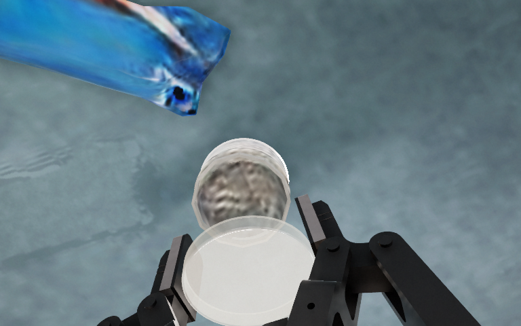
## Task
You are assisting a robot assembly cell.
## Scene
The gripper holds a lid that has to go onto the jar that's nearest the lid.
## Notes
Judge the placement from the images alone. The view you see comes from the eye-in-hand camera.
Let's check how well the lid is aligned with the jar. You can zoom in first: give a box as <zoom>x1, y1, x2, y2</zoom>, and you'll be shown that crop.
<zoom>110, 16, 420, 326</zoom>
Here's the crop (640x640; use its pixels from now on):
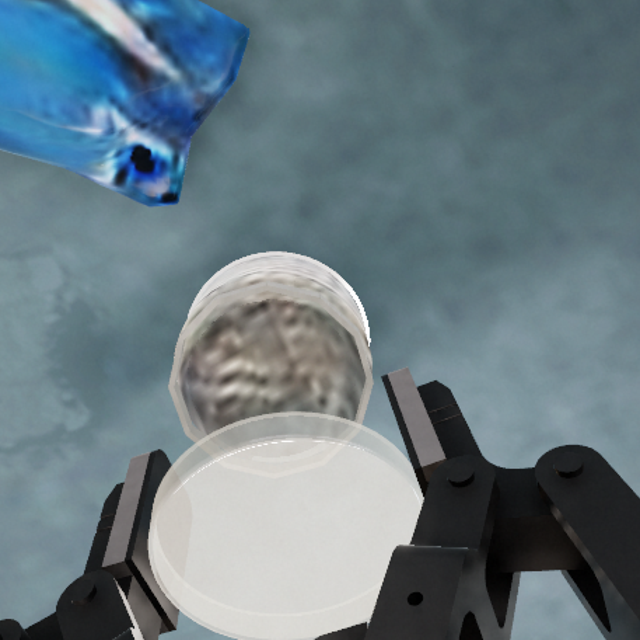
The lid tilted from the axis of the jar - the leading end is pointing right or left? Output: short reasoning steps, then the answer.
Leading end at [289, 522]
10 mm back along its center line: [292, 558]
If it were straight, that would be at [288, 548]
The difference has a component of 5.2 px right
At about 4.92 px/mm, that's 5.2 / 4.92 = 1.1 mm
Its tail end leans asin(1.1 / 10) = 6° that way, so its leading end points left
=> left
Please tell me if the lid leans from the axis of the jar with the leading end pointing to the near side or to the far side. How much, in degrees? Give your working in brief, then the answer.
Leading end at [289, 522]
10 mm back along its center line: [292, 558]
If it were straight, that would be at [288, 548]
The difference has a component of 9.8 px to the far side
At about 4.36 px/mm, that's 9.8 / 4.36 = 2.2 mm
Its tail end leans asin(2.2 / 10) = 13° that way, so its leading end points to the near side
=> 13 deg to the near side
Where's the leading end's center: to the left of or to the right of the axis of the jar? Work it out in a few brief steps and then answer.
Leading end at [289, 522], jar at [270, 384]
Gap along the axis ≈ 36.9 mm
Pushed straight on, it lands at [294, 447]
Its miss has a component of 29.7 px right
Scale that way ≈ 3.87 px/mm
Offset = 29.7 / 3.87 = 7.7 mm
=> right
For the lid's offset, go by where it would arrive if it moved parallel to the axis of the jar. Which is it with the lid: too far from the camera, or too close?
Too far from the camera, 16.8 mm.
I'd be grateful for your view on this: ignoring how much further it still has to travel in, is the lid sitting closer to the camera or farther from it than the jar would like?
farther
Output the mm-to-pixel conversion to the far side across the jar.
3.7
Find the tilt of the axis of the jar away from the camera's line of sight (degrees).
21
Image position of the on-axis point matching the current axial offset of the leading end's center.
[261, 448]
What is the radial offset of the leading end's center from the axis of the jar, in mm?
18.4
